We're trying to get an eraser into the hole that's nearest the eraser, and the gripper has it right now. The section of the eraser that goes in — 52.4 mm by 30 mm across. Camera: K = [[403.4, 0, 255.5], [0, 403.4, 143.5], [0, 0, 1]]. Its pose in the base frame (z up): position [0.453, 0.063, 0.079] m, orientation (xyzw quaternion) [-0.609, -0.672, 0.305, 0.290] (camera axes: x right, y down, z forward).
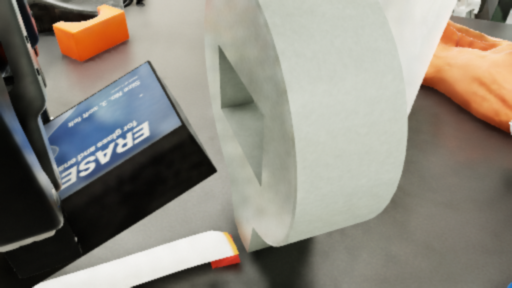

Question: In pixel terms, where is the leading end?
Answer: (182, 112)
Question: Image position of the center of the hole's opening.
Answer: (238, 111)
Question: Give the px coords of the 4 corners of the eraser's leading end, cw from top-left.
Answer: (148, 58), (179, 104), (218, 172), (185, 124)
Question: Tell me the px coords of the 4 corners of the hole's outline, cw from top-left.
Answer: (217, 42), (264, 116), (261, 188), (221, 108)
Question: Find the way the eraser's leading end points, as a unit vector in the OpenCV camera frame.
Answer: [0.84, -0.53, 0.07]
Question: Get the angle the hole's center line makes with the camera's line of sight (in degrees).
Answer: 76
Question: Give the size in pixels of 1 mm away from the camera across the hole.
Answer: 0.6
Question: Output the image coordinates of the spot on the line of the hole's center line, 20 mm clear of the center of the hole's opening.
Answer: (191, 120)
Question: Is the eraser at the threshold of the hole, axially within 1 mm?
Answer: no
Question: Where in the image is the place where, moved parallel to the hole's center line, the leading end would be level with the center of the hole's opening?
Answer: (233, 103)
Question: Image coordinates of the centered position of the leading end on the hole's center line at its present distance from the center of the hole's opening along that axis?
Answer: (185, 122)
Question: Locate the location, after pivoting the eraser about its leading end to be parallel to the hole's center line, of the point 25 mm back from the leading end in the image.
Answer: (120, 124)
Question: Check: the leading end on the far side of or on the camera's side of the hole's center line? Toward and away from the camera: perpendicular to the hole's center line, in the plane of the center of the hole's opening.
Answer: far side
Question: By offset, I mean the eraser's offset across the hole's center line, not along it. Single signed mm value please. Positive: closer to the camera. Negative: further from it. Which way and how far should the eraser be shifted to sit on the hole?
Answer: 5.5
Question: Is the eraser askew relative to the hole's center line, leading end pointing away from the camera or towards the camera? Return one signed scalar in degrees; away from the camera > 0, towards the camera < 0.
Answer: -9
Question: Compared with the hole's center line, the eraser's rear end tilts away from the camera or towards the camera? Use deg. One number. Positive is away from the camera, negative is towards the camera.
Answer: 9
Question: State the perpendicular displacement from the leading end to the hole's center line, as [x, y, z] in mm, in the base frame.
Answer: [6.1, 2.9, 0.1]
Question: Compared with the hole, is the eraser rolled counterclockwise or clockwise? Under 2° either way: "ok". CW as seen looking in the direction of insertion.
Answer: ok
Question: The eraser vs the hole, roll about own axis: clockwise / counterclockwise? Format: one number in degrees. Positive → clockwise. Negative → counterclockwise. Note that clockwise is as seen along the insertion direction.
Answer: 1
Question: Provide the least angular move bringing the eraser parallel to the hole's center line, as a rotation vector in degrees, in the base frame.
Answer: [-20, -9, -5]
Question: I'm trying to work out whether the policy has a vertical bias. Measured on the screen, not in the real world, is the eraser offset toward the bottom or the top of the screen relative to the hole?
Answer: Top
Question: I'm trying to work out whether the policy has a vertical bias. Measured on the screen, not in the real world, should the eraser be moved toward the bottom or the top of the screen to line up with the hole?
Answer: Bottom
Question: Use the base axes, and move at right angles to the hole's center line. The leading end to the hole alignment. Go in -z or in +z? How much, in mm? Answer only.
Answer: 0.1 mm +z
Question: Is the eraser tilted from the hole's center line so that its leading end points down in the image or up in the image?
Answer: up
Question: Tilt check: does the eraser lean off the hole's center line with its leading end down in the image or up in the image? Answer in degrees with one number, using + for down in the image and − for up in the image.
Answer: -21
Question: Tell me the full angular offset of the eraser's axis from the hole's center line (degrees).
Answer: 23
